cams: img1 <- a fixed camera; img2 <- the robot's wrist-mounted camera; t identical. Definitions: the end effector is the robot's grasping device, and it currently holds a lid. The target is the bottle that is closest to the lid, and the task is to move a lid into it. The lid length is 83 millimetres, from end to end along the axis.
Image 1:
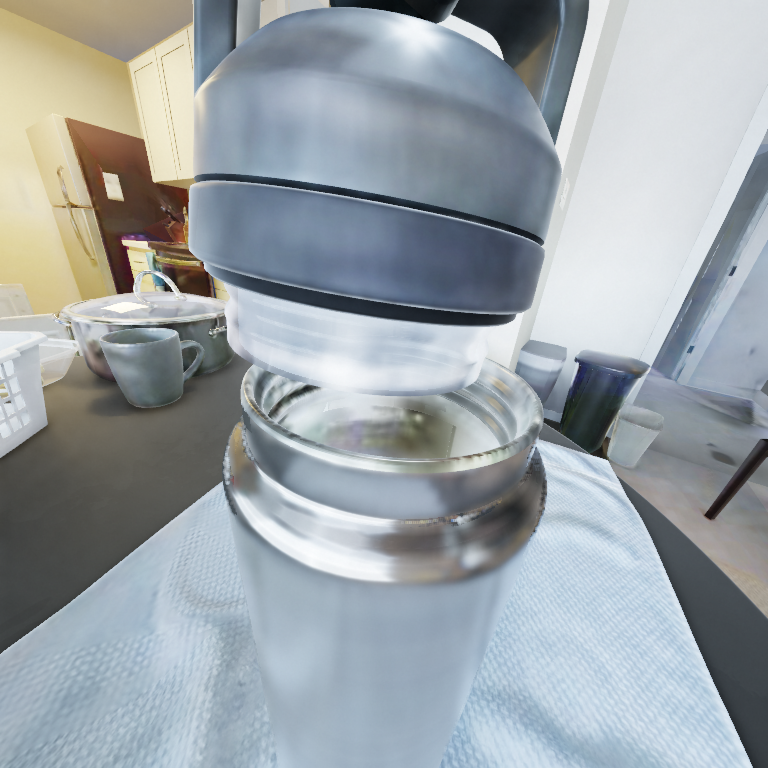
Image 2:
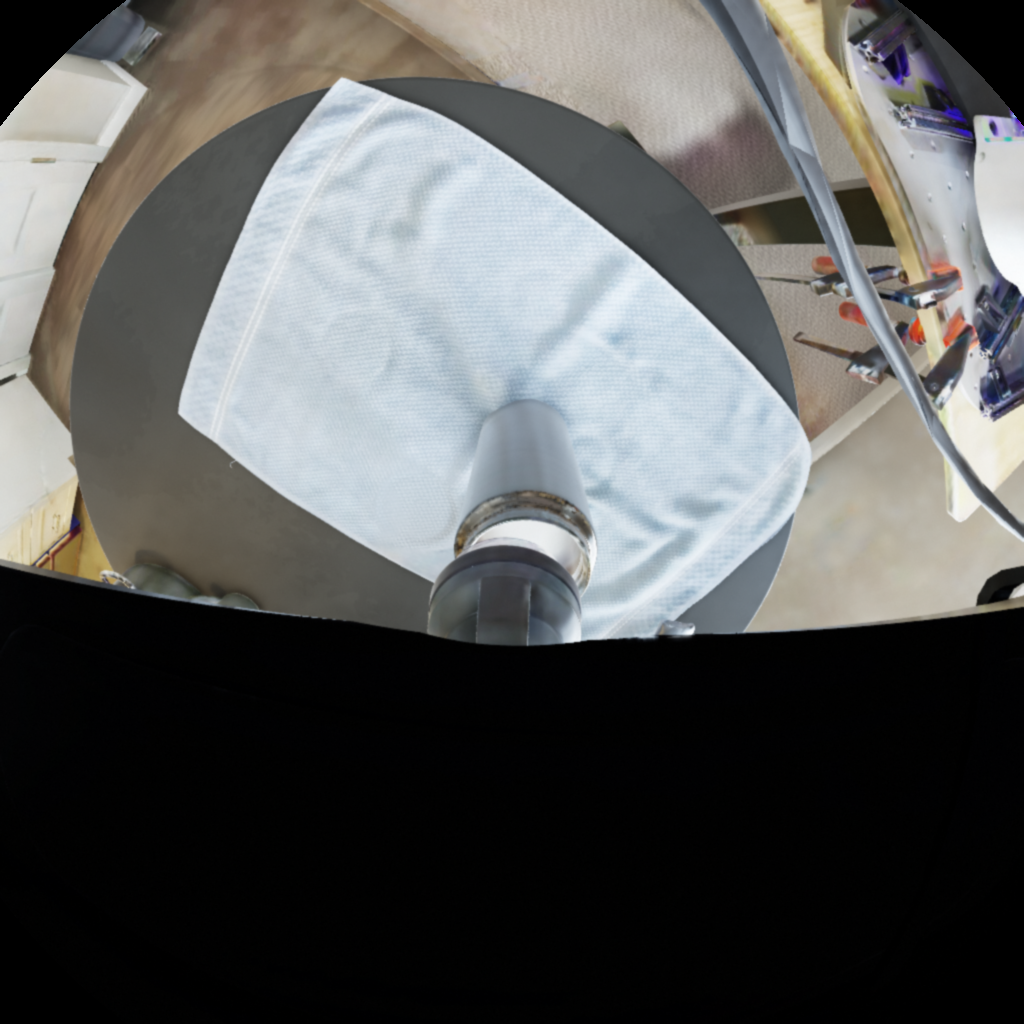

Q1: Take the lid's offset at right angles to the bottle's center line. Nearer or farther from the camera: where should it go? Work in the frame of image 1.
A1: nearer
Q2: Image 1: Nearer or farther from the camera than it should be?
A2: farther
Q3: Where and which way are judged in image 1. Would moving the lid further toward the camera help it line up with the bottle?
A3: Yes
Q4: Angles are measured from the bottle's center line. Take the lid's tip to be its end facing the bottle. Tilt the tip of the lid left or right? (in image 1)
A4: Right
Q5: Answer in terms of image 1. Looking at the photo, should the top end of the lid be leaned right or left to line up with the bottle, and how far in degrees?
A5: Left, 4.6°
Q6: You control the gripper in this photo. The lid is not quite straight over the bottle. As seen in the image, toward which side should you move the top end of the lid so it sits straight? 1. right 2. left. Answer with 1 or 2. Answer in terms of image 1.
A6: 2
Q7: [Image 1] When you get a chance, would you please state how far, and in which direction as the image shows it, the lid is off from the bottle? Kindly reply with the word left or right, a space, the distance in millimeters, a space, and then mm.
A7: left 9.5 mm
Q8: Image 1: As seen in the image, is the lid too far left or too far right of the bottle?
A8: Too far left
